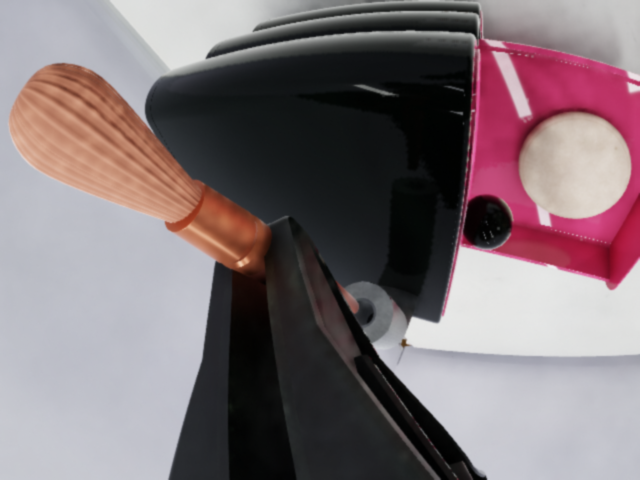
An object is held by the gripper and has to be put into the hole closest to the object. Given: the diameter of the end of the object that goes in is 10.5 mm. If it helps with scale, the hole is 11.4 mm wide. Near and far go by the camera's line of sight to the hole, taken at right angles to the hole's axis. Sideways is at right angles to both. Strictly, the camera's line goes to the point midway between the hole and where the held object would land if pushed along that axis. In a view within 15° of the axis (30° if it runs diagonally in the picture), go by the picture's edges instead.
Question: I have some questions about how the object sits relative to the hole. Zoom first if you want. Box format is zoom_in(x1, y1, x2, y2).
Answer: zoom_in(310, 260, 410, 360)
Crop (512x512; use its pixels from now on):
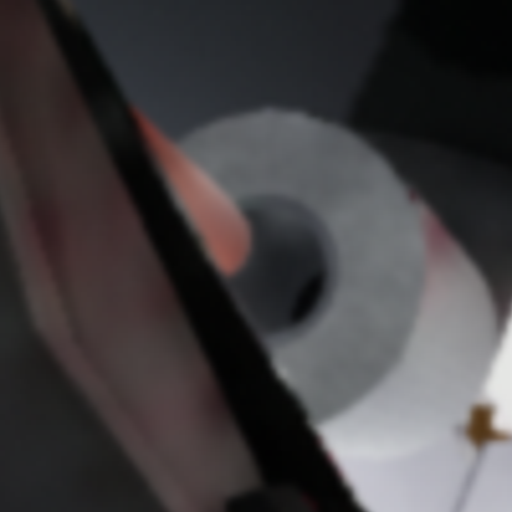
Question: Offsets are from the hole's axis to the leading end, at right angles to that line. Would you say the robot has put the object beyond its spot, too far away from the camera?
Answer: Yes
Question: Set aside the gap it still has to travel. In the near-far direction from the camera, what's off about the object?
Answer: It's too far from the camera.
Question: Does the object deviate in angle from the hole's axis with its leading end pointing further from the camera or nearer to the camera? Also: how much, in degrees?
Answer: Can't tell exactly from this view: probably between 16.0° nearer and 19.0° further. I'd look again from closer, or from another side.
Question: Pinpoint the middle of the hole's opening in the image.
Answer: (261, 271)
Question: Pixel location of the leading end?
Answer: (218, 243)
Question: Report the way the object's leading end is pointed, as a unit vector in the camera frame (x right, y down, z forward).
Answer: [0.38, 0.37, 0.85]
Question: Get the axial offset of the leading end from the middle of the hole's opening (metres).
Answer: 0.0095
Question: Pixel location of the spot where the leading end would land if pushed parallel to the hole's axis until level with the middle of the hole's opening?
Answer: (247, 261)
